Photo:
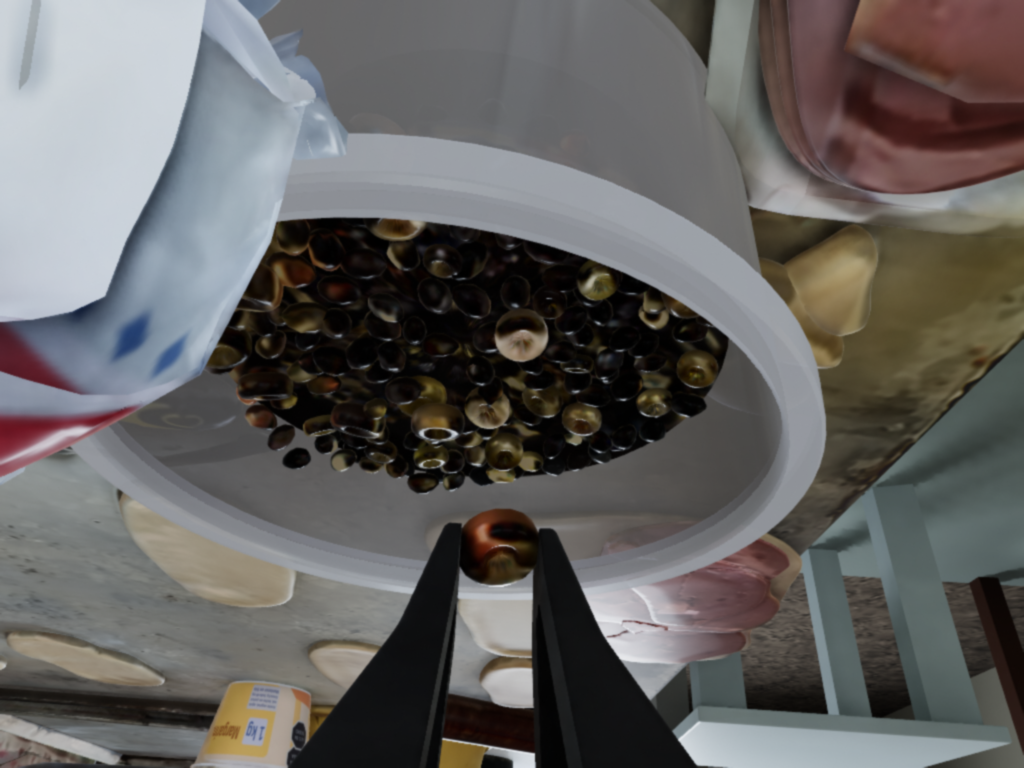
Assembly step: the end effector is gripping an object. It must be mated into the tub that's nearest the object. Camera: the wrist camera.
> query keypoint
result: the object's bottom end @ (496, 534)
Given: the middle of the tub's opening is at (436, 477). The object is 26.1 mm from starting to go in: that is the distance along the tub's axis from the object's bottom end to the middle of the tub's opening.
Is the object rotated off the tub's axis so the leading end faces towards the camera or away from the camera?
away
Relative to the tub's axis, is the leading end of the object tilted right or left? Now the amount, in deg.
left, 9°
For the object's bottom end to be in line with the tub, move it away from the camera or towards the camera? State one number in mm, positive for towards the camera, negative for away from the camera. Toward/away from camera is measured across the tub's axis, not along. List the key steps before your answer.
Leading end at (496, 534), tub at (436, 477)
Gap along the axis ≈ 26.1 mm
Pushed straight in, it lands at (504, 430)
Its miss has a component of 54.1 px towards the camera
Scale that way ≈ 1.93 px/mm
Offset = 54.1 / 1.93 = 28.0 mm
So: -28.0
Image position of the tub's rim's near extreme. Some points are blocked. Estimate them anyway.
(446, 222)
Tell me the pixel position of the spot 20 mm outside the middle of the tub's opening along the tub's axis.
(426, 548)
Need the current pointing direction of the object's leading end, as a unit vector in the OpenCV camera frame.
[-0.13, -0.55, 0.83]
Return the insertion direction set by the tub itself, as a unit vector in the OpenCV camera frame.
[0.06, -0.82, 0.58]
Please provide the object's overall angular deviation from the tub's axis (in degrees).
24°
